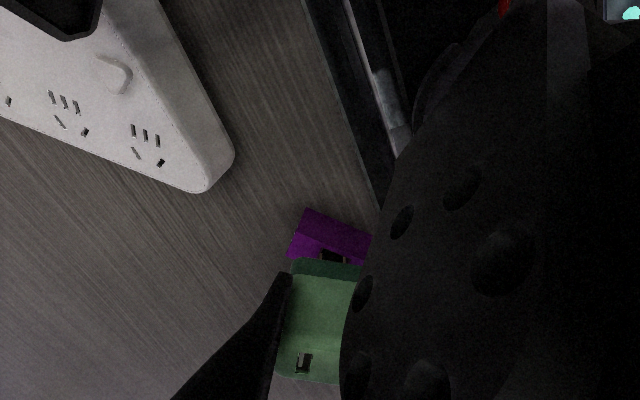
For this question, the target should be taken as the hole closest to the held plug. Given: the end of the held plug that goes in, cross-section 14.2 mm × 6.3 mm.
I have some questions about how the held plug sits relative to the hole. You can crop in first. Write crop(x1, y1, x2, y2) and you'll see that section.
crop(250, 230, 380, 360)
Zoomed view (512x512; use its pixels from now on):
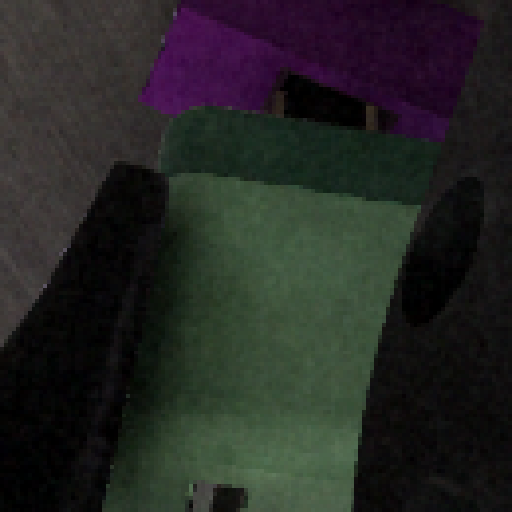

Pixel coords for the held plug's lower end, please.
(321, 112)

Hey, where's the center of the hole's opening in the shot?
(329, 112)

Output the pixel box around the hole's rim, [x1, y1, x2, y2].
[269, 71, 391, 152]

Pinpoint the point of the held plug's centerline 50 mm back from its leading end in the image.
(309, 433)

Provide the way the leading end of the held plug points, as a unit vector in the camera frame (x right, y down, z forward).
[0.06, -0.48, 0.87]

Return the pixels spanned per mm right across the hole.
6.8

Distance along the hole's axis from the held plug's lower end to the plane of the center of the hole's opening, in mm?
7 mm

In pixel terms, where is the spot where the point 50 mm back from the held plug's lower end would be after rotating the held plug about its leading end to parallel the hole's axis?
(252, 431)

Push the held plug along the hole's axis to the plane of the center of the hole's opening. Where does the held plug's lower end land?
(328, 81)

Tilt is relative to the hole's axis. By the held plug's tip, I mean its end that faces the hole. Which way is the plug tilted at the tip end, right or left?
Left

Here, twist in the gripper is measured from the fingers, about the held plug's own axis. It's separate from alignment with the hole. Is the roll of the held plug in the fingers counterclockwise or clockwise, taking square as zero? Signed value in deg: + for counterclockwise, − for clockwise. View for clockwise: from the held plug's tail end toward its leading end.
+12

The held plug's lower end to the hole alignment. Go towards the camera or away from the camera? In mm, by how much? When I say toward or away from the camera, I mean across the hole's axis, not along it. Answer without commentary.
Away, 6 mm

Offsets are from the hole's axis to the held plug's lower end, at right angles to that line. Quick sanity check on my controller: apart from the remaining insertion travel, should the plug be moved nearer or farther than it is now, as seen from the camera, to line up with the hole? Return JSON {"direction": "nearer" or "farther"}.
{"direction": "farther"}

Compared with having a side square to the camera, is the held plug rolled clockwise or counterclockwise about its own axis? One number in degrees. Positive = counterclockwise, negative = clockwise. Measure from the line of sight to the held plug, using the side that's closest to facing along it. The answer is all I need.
-8

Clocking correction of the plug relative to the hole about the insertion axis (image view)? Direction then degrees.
CW 13 deg

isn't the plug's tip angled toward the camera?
no

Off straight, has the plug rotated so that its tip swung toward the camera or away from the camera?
Away from the camera
